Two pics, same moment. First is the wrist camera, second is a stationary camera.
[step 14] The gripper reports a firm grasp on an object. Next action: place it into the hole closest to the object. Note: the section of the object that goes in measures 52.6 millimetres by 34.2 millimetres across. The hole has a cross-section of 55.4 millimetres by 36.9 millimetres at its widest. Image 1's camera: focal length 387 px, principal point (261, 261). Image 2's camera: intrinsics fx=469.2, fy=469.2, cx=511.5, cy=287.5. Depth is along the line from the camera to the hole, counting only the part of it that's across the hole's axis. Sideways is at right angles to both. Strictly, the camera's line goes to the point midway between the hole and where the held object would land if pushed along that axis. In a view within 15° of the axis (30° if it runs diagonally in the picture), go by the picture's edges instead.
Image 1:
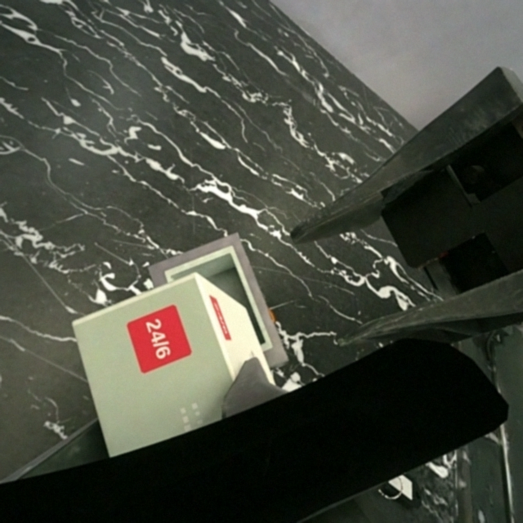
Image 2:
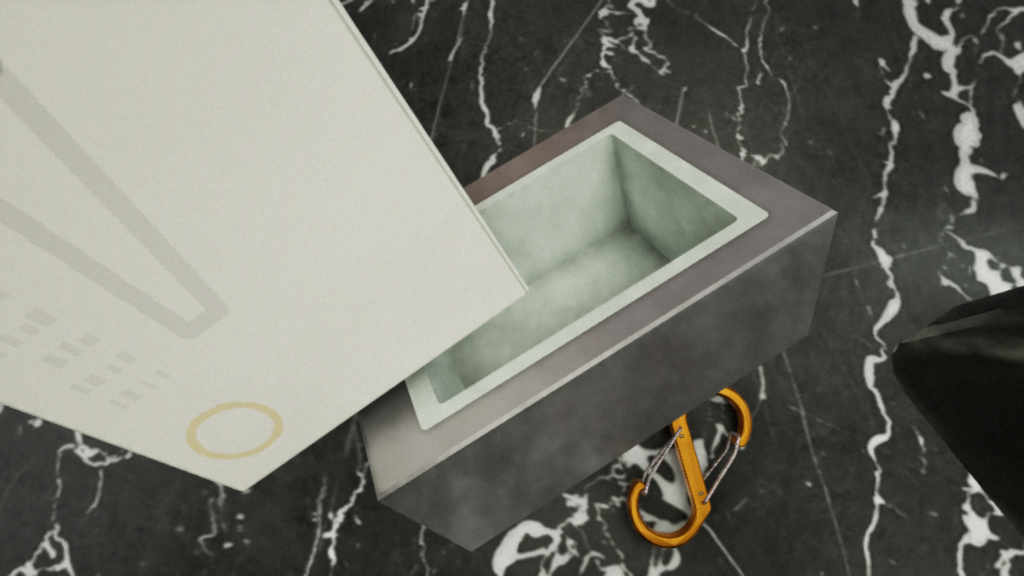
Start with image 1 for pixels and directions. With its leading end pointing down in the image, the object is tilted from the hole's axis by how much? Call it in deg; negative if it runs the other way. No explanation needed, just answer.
-6

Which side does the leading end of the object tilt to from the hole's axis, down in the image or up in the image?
up

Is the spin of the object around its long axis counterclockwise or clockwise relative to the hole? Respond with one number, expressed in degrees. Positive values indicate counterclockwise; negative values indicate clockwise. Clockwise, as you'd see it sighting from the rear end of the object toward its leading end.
0

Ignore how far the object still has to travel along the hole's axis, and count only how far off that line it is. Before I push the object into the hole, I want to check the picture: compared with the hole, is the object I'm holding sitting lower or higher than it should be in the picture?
lower

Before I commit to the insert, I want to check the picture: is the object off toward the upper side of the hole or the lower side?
It's off toward the lower side in the picture.

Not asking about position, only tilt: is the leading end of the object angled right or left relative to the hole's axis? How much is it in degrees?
1° right

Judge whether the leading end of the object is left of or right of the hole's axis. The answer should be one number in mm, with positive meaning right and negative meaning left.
10.3

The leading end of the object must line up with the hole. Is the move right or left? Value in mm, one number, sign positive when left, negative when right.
10.3
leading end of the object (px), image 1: (233, 366)
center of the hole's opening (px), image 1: (216, 308)
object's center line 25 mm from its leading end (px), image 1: (225, 370)
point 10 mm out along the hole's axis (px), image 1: (213, 304)
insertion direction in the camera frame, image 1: [0.06, 0.30, 0.95]
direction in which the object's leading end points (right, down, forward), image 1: [0.07, 0.20, 0.98]
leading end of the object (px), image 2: (368, 322)
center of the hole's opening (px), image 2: (539, 246)
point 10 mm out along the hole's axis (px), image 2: (522, 205)
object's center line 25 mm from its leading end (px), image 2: (254, 224)
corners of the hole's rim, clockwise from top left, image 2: (384, 267), (610, 133), (740, 219), (439, 405)
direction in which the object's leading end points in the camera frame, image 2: [0.42, 0.59, 0.69]
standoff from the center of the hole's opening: 3.8 mm
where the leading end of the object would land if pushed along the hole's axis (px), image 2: (380, 334)
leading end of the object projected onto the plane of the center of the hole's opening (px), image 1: (234, 366)

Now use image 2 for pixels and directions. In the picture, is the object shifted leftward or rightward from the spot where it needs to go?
It's shifted leftward.

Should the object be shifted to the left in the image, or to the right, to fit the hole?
It should be shifted to the right.

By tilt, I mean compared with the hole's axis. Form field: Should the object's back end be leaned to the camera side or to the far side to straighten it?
The back end should be leaned 3° to the camera side.

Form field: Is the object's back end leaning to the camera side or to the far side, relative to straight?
The back end leans 3° to the far side.
